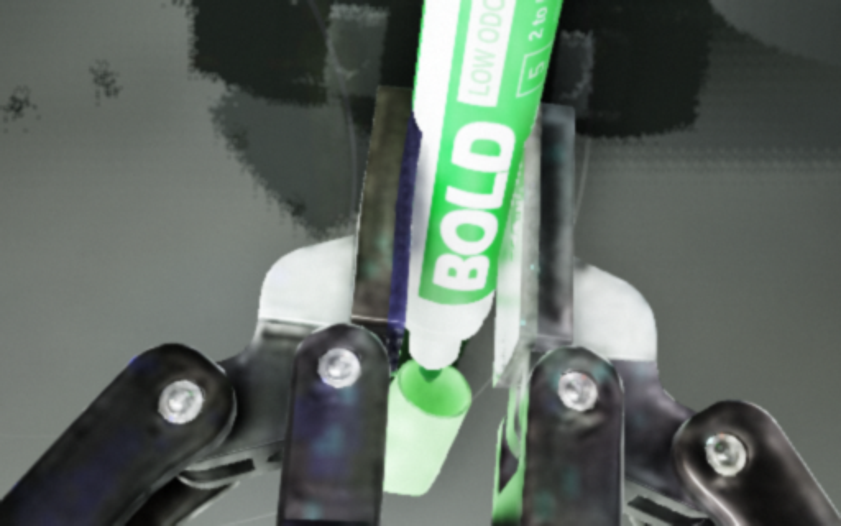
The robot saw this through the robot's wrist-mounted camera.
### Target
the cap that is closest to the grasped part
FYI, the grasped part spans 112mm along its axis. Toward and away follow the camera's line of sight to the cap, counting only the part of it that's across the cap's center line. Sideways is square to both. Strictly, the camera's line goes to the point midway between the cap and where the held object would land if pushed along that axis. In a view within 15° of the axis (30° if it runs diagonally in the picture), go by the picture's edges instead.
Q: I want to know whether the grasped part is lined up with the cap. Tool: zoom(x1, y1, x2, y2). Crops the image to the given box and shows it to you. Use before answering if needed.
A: zoom(350, 300, 530, 480)
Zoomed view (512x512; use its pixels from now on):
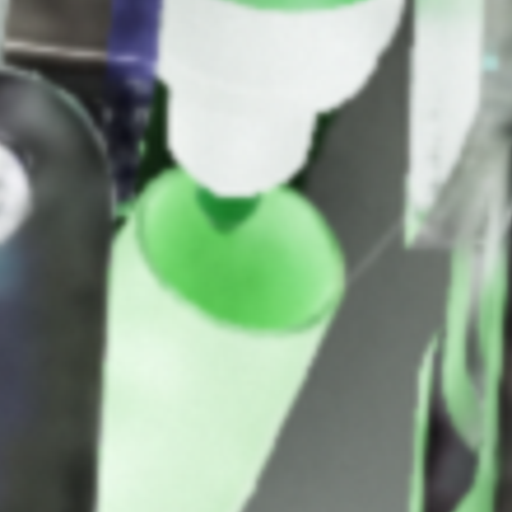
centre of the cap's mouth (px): [240, 247]
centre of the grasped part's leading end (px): [223, 225]
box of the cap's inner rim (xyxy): [143, 169, 335, 329]
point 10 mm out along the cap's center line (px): [291, 149]
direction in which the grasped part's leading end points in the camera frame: [-0.10, 0.71, 0.69]
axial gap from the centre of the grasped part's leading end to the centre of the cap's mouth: 0.31 cm
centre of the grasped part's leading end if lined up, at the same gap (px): [255, 218]
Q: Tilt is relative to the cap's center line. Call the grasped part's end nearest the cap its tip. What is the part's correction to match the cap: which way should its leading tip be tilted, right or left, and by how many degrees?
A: Left, 11 degrees
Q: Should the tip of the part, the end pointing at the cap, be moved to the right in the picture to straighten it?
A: No
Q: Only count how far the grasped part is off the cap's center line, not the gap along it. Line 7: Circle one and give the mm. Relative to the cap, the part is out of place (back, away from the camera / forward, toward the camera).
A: Forward, toward the camera, 2.0 mm
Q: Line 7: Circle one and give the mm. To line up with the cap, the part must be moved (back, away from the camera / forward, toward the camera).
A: Back, away from the camera, 2.0 mm
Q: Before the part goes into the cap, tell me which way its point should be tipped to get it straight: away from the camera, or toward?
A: Toward
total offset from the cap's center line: 0.26 cm
